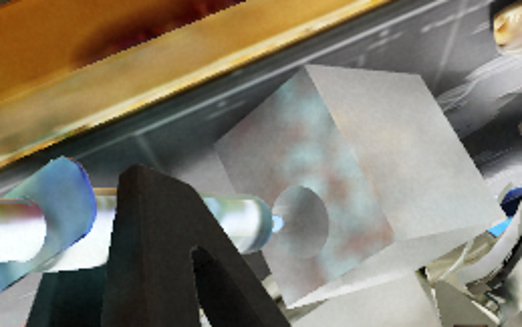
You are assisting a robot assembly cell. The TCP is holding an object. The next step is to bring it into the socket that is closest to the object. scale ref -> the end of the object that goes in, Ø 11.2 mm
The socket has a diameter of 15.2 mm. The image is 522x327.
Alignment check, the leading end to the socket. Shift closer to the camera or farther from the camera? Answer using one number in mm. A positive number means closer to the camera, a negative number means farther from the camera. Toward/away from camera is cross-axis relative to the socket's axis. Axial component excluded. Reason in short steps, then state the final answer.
Leading end at (276, 222), socket at (299, 221)
Gap along the axis ≈ 5.7 mm
Pushed straight in, it lands at (293, 220)
Its miss has a component of 6.3 px farther from the camera
Scale that way ≈ 3.69 px/mm
Offset = 6.3 / 3.69 = 1.7 mm
Answer: 1.7

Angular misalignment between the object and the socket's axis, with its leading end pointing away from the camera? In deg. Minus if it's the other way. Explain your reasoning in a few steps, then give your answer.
If it were straight, the object would be seen about 40° from end-on
It's seen about 27° from end-on
Its back end leans 40 - 27 = 13° closer to the camera, so its leading end points farther from the camera
Answer: 13

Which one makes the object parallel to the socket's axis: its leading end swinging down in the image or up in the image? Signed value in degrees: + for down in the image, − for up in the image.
-3

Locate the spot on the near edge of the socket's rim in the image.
(328, 217)

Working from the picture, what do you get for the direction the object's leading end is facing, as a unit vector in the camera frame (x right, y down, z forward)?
[0.54, 0.14, 0.83]
